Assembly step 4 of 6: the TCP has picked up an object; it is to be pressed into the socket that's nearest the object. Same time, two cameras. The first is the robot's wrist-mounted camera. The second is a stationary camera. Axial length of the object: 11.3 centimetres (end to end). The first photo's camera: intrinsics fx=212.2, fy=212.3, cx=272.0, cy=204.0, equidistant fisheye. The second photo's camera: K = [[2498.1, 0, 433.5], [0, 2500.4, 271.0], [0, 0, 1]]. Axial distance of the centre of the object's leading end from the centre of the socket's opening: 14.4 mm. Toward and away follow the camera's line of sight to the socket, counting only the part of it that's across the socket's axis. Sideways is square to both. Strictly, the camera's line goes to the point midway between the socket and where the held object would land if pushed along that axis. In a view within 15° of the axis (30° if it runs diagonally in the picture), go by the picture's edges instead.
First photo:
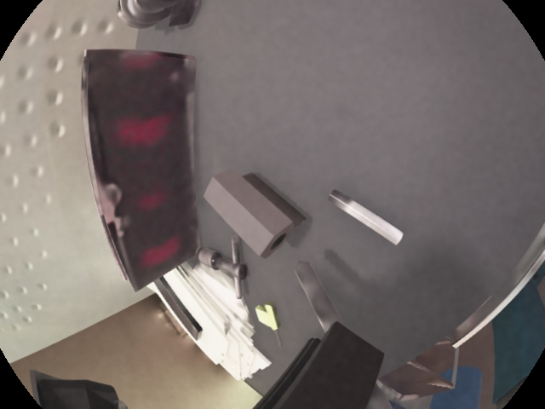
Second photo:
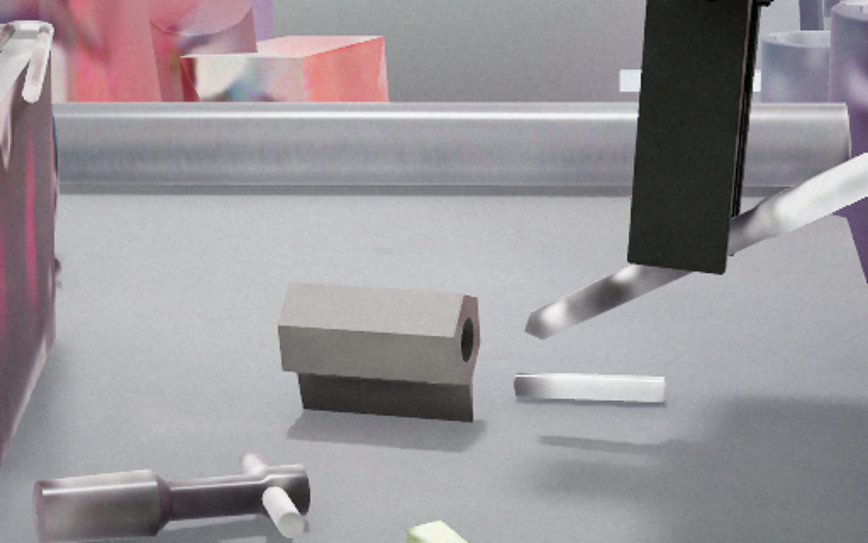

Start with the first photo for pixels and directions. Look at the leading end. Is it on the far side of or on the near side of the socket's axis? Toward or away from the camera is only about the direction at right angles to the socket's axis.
Near side
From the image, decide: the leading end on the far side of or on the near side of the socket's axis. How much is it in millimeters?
3.5 mm to the near side
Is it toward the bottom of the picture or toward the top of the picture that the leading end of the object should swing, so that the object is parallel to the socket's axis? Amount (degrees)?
17.1° down
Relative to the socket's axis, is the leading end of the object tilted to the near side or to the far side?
Far side
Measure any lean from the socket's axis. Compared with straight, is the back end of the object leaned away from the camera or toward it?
Toward the camera
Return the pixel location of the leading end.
[299, 261]
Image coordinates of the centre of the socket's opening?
[278, 241]
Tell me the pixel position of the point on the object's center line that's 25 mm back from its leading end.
[323, 307]
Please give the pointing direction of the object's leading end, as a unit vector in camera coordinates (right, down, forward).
[-0.35, -0.64, 0.69]
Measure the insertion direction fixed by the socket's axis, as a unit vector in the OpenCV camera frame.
[-0.70, -0.62, 0.36]
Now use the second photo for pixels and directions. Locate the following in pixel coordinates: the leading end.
[525, 331]
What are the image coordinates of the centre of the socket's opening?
[467, 339]
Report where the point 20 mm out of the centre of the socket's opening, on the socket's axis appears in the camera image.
[544, 345]
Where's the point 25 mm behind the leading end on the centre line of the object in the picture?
[613, 290]
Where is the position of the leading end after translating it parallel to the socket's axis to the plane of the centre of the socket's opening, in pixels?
[470, 327]
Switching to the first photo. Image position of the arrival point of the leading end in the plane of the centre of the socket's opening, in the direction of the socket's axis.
[277, 240]
